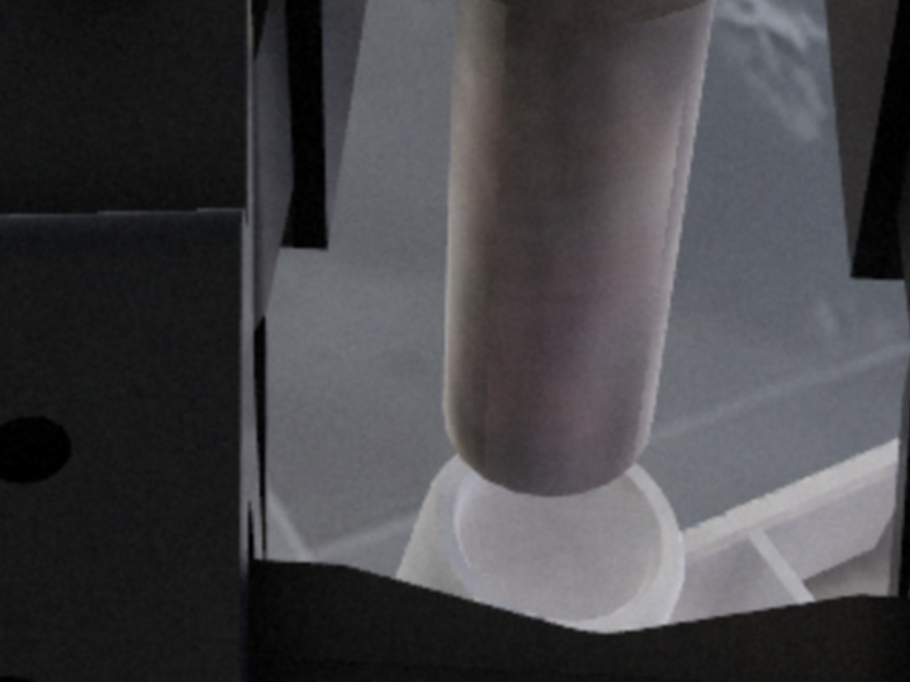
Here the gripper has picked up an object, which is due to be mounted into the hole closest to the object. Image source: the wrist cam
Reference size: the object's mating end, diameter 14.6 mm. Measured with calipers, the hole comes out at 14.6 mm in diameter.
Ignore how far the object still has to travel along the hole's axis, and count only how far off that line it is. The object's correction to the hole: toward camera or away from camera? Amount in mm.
Away from camera, 2.3 mm.
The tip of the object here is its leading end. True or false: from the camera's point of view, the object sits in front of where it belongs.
True
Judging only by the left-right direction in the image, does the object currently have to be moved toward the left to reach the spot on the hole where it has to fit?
No
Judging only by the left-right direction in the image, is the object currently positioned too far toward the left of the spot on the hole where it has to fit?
Yes
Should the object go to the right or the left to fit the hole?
It should go to the right.
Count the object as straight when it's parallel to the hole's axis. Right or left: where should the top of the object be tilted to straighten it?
right
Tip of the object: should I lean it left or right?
Left.
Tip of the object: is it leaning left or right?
Right.
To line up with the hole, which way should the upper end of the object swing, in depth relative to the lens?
Away from the lens
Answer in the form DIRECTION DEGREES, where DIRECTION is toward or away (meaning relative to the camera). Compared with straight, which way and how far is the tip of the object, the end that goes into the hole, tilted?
away 5.6
